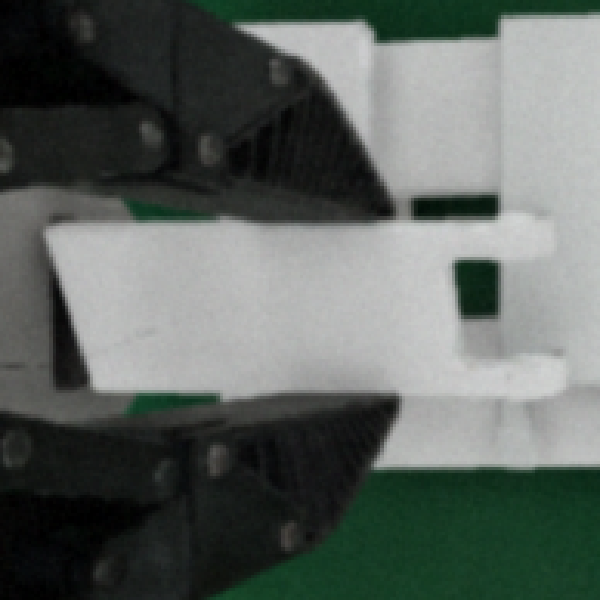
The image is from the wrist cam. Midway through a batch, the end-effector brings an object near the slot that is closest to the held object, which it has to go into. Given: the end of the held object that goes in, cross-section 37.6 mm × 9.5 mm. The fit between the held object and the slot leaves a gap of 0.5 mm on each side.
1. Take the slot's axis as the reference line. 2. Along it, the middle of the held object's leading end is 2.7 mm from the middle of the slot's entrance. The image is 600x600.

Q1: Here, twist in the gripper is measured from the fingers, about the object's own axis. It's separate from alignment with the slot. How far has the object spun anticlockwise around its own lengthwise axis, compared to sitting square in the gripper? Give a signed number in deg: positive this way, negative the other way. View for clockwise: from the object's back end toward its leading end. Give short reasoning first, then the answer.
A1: Across its leading end, its midline runs from (54, 223) to (105, 385)
Square in the fingers, that would run from (77, 221) to (84, 392)
So it's rolled about 19° anticlockwise
So: 19
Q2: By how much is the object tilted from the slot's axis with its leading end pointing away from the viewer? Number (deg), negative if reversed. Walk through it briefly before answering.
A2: If it were straight, the object would be seen about 52° from end-on
It's seen about 50° from end-on
Its back end leans 52 - 50 = 2° toward the viewer, so its leading end points away from the viewer
So: 2
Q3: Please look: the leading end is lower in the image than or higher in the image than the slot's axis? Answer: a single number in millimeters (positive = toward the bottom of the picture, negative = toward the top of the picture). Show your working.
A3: Leading end at (80, 307), slot at (69, 303)
Gap along the axis ≈ 2.7 mm
Pushed straight in, it lands at (69, 307)
Its miss has a component of 4.0 px toward the bottom of the picture
Scale that way ≈ 4.56 px/mm
Offset = 4.0 / 4.56 = 0.9 mm
So: 0.9
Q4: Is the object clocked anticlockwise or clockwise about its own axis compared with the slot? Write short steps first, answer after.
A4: Across its leading end, its midline runs from (54, 223) to (105, 385)
Matched to the slot, that would run from (79, 221) to (82, 392)
So it's rolled about 21° anticlockwise
So: anticlockwise
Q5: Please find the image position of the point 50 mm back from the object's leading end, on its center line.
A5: (294, 308)
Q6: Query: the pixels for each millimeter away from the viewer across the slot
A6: 3.4
